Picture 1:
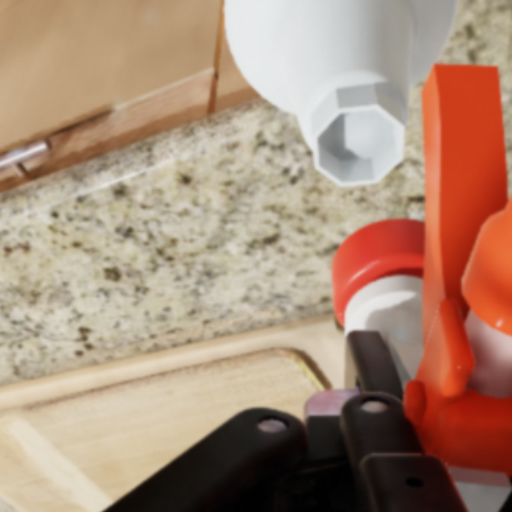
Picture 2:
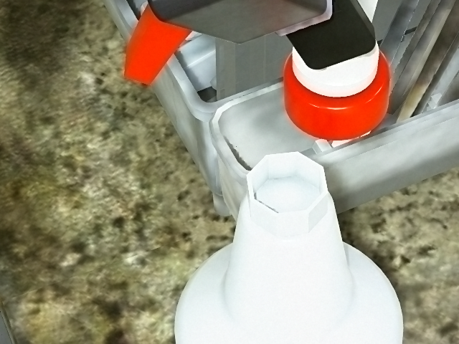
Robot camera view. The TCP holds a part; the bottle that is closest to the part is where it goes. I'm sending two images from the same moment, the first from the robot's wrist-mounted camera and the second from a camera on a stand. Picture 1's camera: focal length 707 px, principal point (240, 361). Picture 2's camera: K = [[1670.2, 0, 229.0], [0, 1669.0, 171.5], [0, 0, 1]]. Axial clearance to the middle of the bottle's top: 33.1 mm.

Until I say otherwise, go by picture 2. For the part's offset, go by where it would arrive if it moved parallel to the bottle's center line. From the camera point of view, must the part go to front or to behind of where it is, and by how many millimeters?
To front, 8.7 mm
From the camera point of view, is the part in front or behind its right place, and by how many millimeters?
Behind, 8.7 mm
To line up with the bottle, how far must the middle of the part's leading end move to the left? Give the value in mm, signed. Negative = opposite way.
15.6
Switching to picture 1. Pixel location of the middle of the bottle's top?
(358, 147)
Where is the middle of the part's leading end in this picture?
(391, 267)
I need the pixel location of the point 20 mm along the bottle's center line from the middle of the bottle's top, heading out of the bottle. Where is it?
(364, 189)
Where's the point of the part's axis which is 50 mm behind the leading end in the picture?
(415, 414)
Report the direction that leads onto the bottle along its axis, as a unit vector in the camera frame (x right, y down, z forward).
[0.03, -0.76, 0.65]
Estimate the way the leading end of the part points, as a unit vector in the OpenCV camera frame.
[0.03, -0.75, 0.66]
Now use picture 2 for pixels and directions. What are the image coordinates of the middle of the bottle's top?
(286, 183)
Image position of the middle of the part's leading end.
(336, 99)
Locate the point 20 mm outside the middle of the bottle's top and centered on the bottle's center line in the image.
(286, 146)
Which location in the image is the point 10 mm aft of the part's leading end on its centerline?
(336, 79)
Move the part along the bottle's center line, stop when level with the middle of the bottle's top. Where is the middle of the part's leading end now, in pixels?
(334, 163)
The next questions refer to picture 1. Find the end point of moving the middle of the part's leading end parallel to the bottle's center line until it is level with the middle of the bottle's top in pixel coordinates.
(379, 193)
